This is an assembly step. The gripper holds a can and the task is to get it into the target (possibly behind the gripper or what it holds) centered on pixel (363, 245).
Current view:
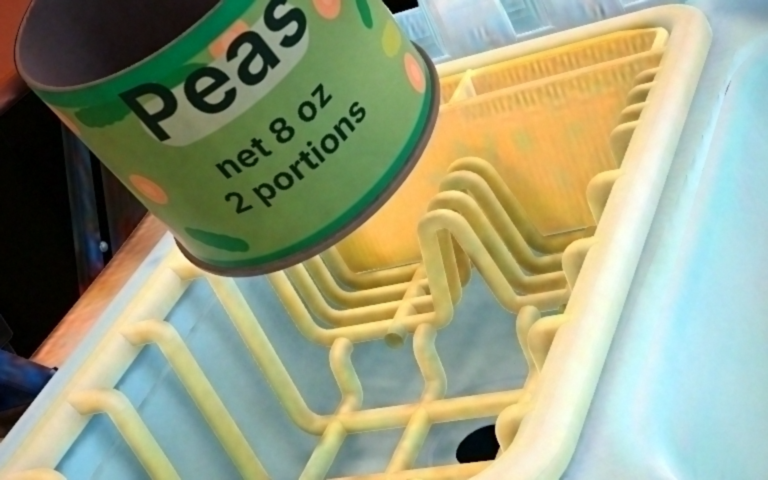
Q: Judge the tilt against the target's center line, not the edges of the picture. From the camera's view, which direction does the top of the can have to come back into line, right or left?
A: Right
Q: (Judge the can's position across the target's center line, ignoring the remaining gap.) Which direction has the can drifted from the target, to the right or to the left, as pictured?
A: It has drifted to the left.
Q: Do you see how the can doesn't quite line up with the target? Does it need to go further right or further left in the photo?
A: It needs to go further right.
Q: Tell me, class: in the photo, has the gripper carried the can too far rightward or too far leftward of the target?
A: It has carried it too far leftward.
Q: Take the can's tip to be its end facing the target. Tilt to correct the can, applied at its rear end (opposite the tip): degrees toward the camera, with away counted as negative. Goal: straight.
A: -14°
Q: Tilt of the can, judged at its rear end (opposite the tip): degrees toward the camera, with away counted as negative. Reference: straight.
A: 14°
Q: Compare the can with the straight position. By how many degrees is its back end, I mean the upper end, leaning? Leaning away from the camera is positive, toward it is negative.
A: -14°
